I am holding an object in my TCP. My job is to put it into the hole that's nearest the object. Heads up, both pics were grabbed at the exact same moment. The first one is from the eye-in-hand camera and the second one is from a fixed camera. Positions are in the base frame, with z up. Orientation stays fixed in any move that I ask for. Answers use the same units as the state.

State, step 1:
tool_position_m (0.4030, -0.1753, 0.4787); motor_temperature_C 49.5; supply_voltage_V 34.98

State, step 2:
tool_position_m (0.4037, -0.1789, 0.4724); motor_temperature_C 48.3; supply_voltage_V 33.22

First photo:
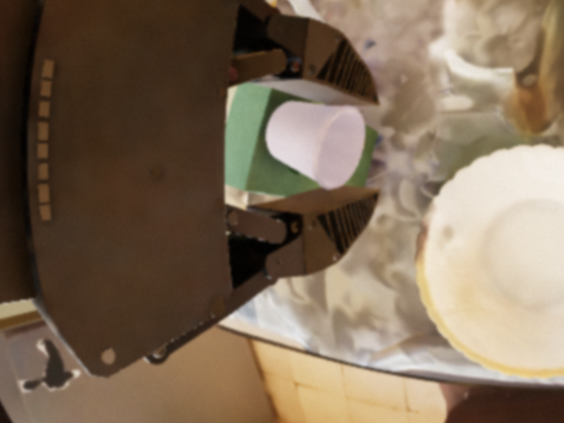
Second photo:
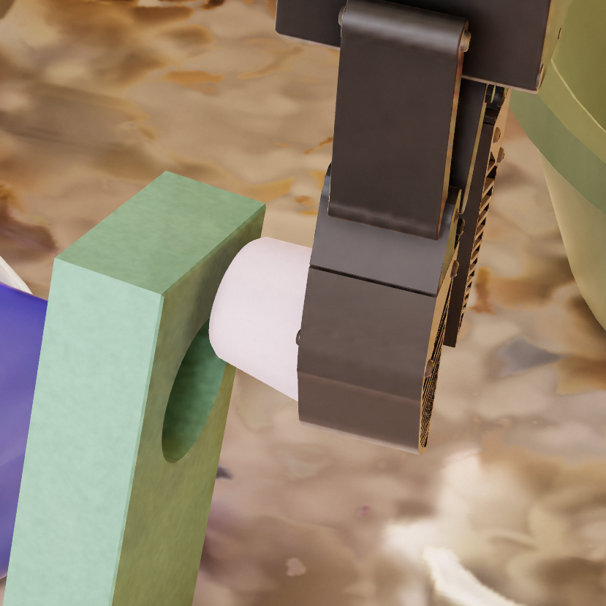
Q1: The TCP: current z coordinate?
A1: 0.4724 m

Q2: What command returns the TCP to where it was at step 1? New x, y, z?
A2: (0.4030, -0.1753, 0.4787)
